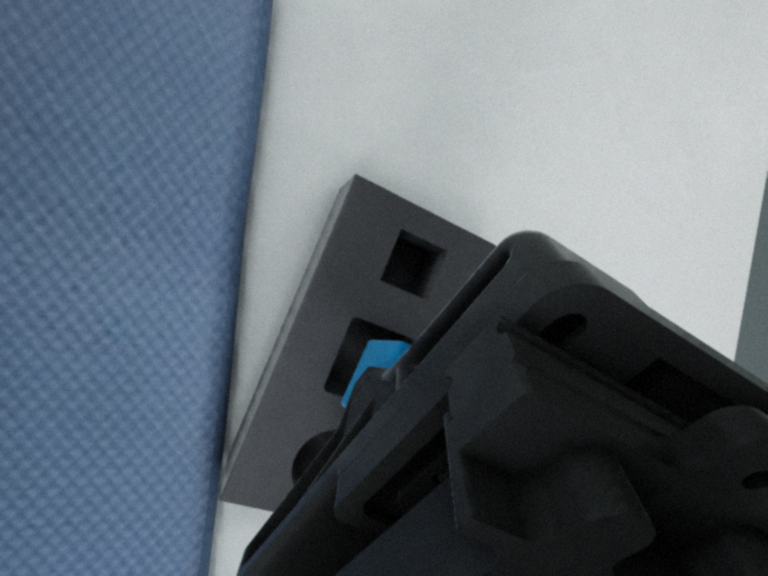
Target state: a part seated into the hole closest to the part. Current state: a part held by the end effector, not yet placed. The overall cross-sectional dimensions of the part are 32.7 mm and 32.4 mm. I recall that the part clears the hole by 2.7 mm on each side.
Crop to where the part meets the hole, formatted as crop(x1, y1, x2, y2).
crop(250, 250, 490, 490)
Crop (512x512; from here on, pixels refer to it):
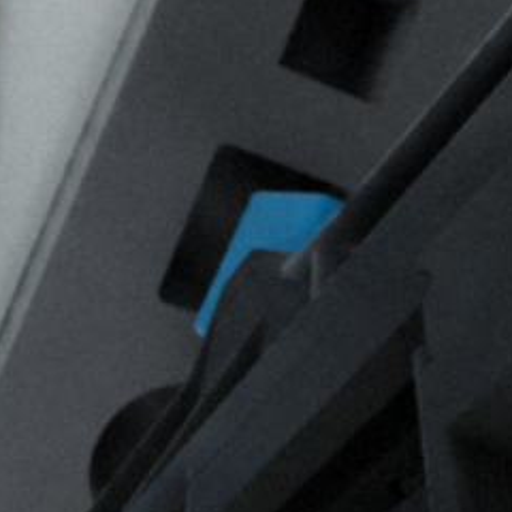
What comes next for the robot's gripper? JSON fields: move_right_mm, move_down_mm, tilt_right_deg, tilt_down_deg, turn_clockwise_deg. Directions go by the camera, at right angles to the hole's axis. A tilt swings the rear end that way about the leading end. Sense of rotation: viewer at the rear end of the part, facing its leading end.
{"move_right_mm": -2.8, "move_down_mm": -6.6, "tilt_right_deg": -3, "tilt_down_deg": 12, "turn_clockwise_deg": -6}
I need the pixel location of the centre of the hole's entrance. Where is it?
(263, 246)
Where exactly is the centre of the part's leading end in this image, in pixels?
(288, 288)
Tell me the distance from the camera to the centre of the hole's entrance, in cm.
19.2 cm
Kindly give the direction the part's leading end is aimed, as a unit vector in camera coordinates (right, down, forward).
[-0.33, 0.13, 0.93]
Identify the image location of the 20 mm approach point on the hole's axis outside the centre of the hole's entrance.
(289, 273)
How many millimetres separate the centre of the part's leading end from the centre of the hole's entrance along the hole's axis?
10.5 mm
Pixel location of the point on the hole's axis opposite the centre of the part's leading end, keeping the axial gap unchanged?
(276, 259)
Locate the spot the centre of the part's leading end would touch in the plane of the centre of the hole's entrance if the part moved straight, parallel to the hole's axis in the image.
(275, 273)
